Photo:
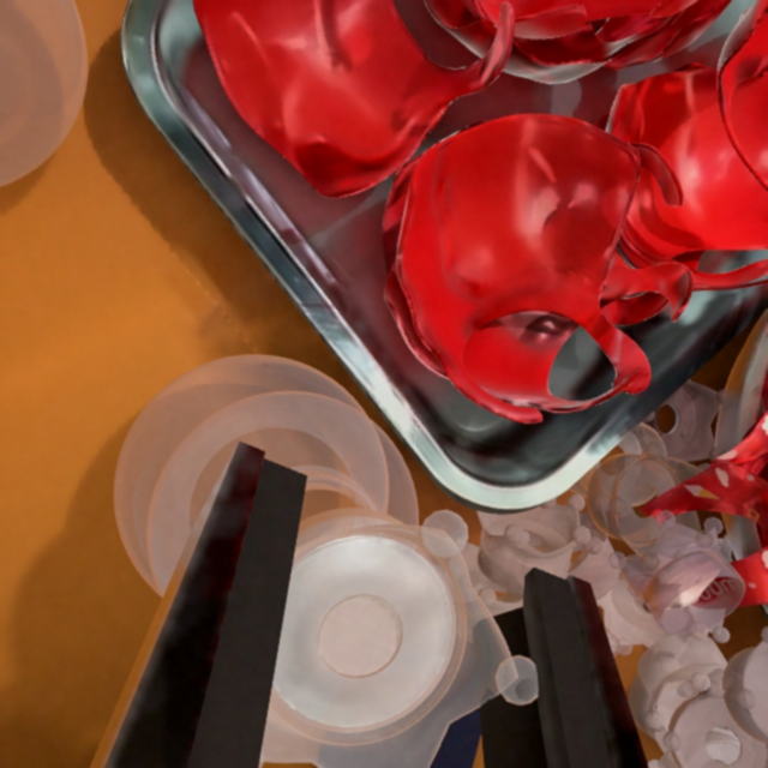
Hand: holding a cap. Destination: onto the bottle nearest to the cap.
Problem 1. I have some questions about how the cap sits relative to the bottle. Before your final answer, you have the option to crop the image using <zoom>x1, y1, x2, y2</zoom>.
<zoom>120, 378, 510, 768</zoom>
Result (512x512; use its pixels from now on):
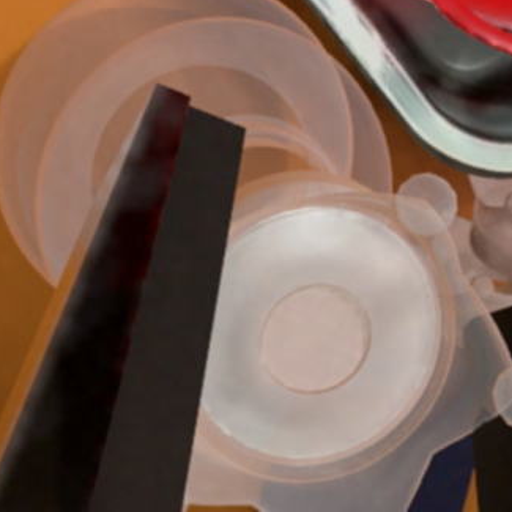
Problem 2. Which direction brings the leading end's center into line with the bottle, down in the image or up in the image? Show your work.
Leading end at (298, 298), bottle at (255, 237)
Gap along the axis ≈ 28.6 mm
Pushed straight on, it lands at (257, 248)
Its miss has a component of 11.0 px down in the image
Scale that way ≈ 5.62 px/mm
Offset = 11.0 / 5.62 = 2.0 mm
Answer: up
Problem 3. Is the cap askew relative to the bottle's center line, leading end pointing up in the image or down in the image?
up
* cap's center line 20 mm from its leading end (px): (324, 356)
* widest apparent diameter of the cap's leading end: 267 px
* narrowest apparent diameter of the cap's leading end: 245 px
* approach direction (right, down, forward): [-0.30, -0.01, 0.95]
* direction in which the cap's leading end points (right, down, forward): [-0.22, -0.06, 0.97]
